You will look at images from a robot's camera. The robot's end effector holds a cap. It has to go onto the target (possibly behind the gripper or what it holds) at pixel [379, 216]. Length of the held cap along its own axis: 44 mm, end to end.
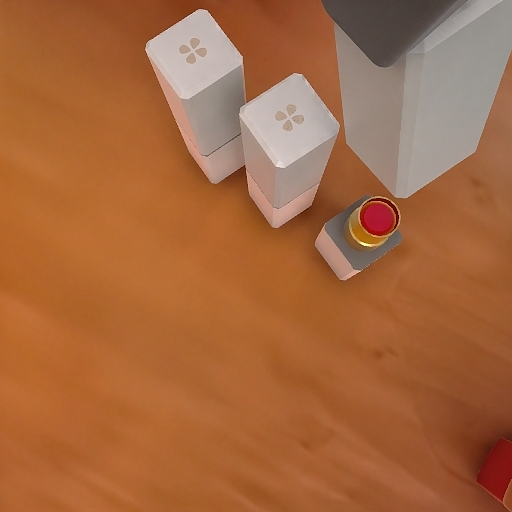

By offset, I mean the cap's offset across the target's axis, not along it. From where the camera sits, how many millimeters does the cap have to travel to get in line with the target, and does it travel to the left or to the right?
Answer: 3 mm, to the right
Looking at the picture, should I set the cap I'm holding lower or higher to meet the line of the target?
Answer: lower
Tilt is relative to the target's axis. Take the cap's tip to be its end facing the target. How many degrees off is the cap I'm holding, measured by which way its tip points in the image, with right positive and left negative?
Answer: 13°
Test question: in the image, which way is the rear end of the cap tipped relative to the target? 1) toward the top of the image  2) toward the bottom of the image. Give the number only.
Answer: 1
